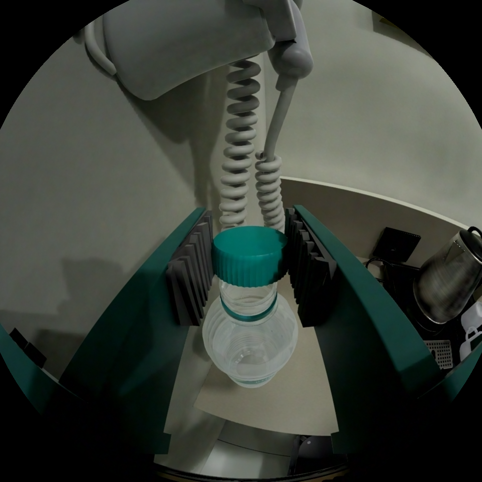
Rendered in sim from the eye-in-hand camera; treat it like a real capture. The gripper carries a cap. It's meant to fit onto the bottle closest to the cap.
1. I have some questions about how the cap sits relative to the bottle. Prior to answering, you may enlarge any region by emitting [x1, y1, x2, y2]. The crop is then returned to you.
[180, 210, 310, 340]
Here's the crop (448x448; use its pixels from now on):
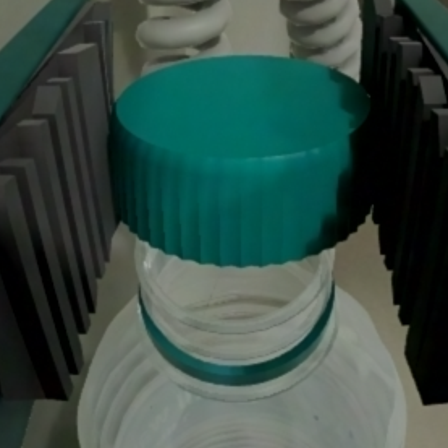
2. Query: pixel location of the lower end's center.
(244, 187)
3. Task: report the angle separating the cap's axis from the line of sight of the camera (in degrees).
59
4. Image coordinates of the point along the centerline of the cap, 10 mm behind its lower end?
(243, 113)
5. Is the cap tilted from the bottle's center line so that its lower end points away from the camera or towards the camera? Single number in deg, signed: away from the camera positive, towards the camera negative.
-18
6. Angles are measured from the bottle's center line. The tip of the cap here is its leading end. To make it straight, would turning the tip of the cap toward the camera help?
No
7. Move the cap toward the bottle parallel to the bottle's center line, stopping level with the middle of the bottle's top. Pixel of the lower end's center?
(246, 243)
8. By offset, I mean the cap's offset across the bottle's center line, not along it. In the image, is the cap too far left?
No
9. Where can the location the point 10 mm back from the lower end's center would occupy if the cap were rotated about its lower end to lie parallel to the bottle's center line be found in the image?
(242, 128)
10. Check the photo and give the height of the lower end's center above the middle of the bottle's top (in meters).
0.012
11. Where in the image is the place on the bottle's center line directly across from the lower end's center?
(231, 184)
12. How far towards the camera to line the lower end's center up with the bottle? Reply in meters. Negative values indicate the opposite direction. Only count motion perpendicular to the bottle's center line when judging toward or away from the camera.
0.000
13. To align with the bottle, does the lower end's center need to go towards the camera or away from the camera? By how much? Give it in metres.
0.000 m
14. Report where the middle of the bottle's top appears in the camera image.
(234, 241)
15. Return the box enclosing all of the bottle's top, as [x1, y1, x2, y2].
[133, 167, 335, 331]
